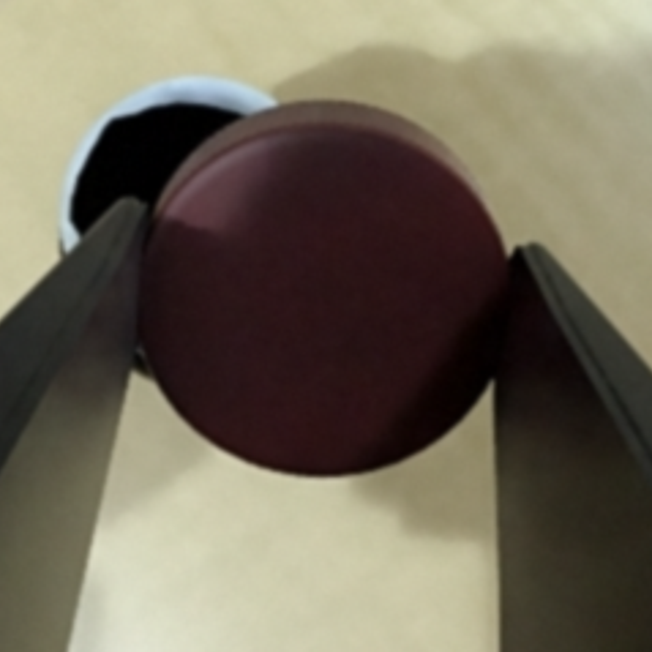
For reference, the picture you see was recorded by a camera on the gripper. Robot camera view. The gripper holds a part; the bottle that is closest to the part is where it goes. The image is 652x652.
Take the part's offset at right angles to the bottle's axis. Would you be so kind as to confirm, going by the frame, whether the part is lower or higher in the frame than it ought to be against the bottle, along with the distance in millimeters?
Lower, 11.6 mm
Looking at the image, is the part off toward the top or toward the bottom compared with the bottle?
It's off toward the bottom of the image.
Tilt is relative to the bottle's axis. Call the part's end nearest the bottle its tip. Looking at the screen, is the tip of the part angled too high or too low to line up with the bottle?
Too high
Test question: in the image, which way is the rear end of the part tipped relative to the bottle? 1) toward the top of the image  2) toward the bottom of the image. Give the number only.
2
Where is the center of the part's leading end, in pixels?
(323, 276)
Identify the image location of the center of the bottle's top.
(193, 207)
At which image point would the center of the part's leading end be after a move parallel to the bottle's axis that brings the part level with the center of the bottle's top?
(323, 295)
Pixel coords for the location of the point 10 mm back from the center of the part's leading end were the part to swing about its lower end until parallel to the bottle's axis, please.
(323, 263)
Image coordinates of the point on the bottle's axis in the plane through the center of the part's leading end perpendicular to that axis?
(177, 177)
